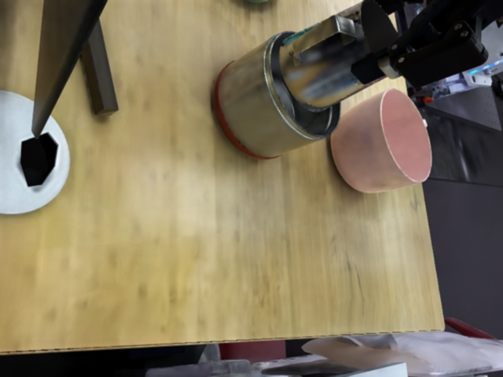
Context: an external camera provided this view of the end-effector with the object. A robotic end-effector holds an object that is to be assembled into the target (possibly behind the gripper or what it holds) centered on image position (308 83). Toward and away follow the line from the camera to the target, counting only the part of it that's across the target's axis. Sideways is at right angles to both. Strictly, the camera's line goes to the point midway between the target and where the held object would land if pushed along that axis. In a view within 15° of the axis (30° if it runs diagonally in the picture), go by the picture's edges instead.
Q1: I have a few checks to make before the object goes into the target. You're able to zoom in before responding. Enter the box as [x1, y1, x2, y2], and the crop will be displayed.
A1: [230, 0, 420, 190]
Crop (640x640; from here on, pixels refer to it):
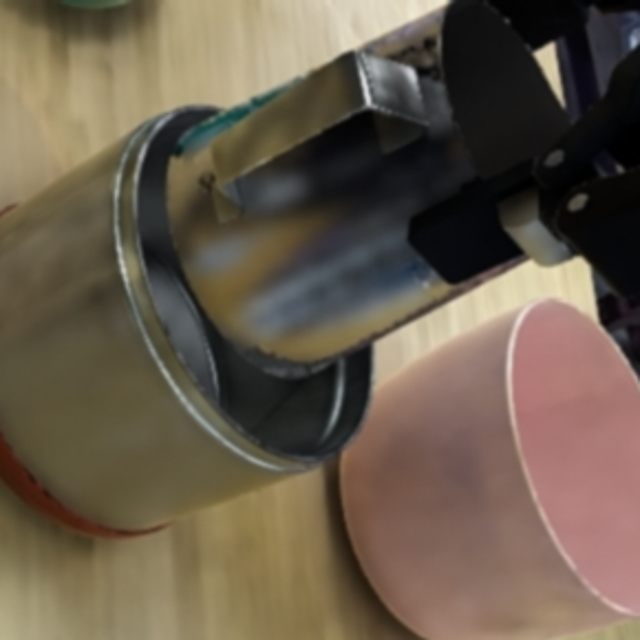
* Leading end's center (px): (255, 250)
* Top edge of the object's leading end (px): (197, 125)
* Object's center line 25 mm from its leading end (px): (324, 216)
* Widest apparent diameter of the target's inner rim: 367 px
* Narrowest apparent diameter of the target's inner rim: 195 px
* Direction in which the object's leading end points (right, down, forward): [-0.71, 0.24, 0.66]
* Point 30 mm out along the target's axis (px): (344, 241)
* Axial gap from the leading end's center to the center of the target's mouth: 5.7 mm
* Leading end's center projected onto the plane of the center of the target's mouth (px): (240, 258)
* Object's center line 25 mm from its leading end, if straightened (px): (323, 215)
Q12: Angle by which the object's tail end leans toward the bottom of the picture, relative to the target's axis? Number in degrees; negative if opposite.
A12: 0
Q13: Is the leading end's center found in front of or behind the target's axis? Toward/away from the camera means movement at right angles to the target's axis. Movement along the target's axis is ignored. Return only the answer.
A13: In front
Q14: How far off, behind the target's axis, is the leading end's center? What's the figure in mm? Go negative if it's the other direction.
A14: -6.0
